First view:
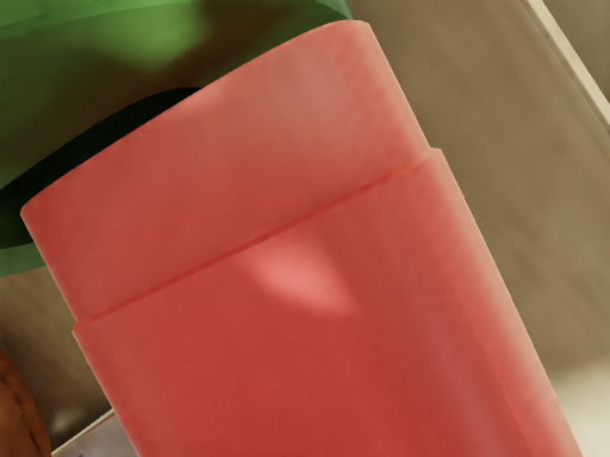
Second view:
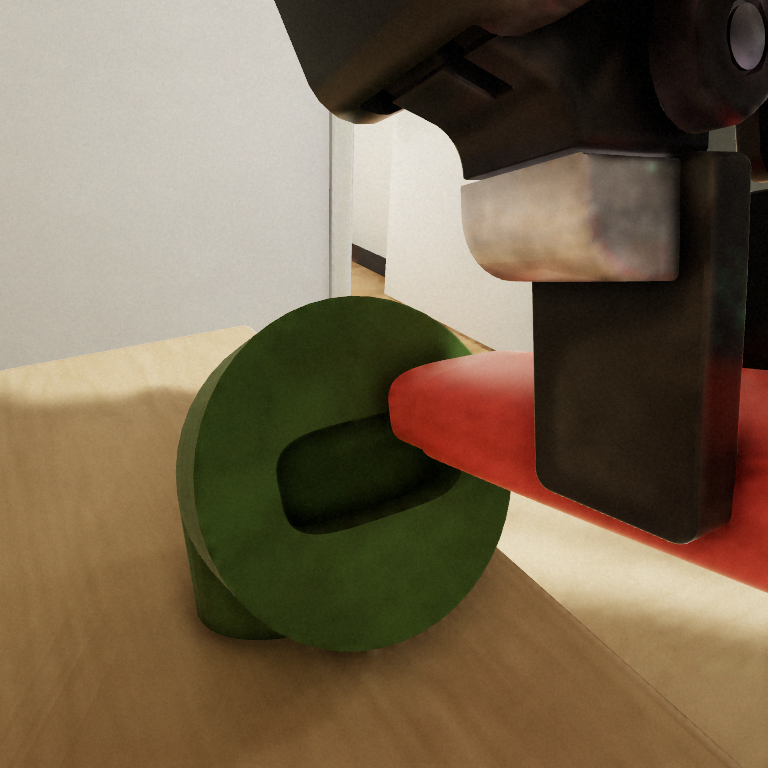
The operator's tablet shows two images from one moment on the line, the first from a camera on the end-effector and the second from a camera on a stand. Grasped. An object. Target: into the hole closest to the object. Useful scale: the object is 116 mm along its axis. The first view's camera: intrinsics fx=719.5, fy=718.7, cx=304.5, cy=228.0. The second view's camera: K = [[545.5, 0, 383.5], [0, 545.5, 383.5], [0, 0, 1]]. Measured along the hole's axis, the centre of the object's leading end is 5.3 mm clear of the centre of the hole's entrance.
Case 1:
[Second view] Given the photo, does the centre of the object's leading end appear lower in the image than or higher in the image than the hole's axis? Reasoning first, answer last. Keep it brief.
Leading end at (463, 394), hole at (376, 466)
Gap along the axis ≈ 5.3 mm
Pushed straight in, it lands at (450, 396)
Its miss has a component of 64.6 px up in the image
Scale that way ≈ 4.31 px/mm
Offset = 64.6 / 4.31 = 15.0 mm
So: Higher

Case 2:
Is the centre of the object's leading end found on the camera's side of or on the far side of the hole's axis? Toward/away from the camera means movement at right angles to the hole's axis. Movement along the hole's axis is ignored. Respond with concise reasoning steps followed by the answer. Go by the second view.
The second view: leading end at (463, 394), hole at (376, 466)
The first view: leading end at (184, 120), hole at (88, 179)
Let g be the gap along the axis, d the offset away from the second view's camera, and s the offset downward in the second view
s ≈ -15.0 mm
In the second view it looks 19.4 mm out along the axis: 0.45 g + 0.89 d + 0.12 s = 19.4
In the first view it looks -2.6 mm out along the axis: 0.95 g - 0.16 d + 0.28 s = -2.6
Solving: g = 5.2 mm, d = 21.2 mm
So: Far side

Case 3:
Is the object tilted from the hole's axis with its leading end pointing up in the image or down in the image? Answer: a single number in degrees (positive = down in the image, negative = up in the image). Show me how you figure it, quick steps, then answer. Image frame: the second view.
Leading end at (463, 394)
50 mm back along its center line: (654, 437)
If it were straight, that would be at (653, 364)
The difference has a component of 72.7 px down in the image
At about 6.52 px/mm, that's 72.7 / 6.52 = 11.2 mm
Its tail end leans asin(11.2 / 50) = 13° that way, so its leading end points up in the image
So: -13
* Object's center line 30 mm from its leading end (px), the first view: (318, 385)
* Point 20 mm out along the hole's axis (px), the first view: (143, 323)
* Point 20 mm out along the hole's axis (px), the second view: (423, 469)
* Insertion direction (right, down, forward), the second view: [-0.46, 0.11, 0.88]
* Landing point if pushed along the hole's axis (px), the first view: (164, 73)
